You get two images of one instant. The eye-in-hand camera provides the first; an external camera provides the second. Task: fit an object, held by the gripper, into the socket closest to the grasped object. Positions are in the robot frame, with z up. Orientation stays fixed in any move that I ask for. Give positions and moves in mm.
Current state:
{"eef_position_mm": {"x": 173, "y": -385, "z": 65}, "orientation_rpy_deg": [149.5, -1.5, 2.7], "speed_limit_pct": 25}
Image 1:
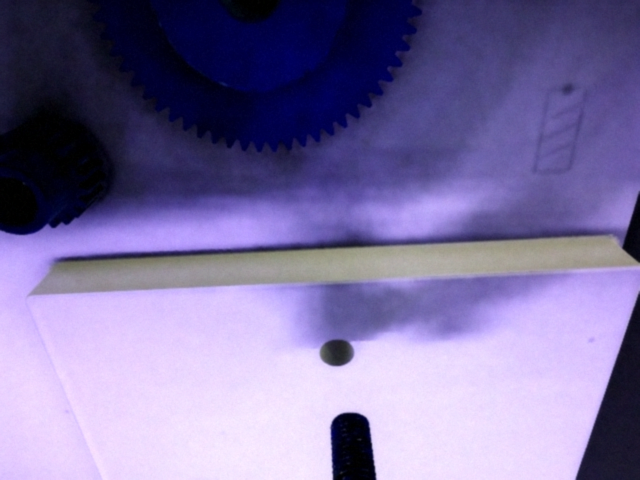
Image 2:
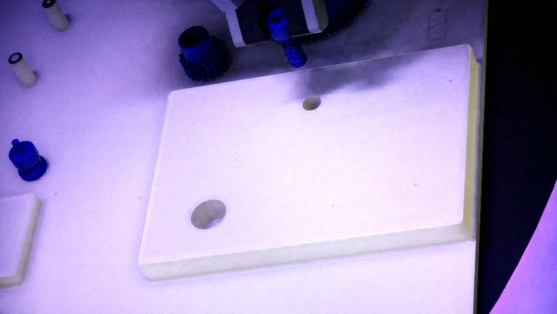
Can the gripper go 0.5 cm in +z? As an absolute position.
{"x": 173, "y": -385, "z": 70}

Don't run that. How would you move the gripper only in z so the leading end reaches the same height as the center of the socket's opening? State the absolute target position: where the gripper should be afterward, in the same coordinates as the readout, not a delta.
{"x": 173, "y": -385, "z": 40}
